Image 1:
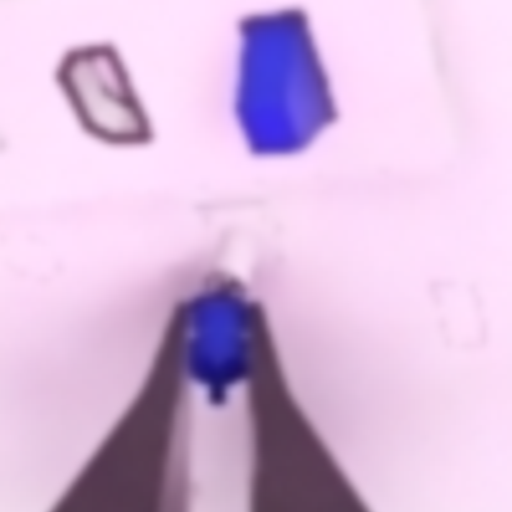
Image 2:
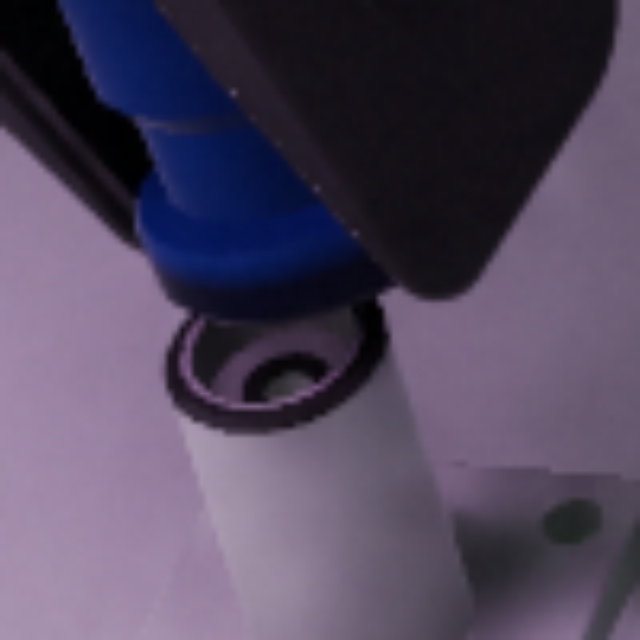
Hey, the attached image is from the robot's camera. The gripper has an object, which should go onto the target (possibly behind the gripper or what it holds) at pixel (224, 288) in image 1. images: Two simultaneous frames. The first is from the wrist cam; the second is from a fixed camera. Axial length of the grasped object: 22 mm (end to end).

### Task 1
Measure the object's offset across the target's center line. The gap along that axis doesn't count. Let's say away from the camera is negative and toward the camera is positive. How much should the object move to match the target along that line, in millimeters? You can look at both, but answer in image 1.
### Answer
+4 mm
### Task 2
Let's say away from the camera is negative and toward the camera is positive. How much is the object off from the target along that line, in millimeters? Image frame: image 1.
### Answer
-4 mm
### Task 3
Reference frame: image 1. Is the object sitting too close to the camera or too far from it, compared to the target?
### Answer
Too far
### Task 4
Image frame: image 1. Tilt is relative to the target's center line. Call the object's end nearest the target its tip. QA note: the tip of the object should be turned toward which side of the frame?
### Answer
Right
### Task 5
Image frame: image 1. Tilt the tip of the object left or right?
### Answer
Right
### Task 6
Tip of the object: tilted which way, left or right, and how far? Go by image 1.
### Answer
13° to the left
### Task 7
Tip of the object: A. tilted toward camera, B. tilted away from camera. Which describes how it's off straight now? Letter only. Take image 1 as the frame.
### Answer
A
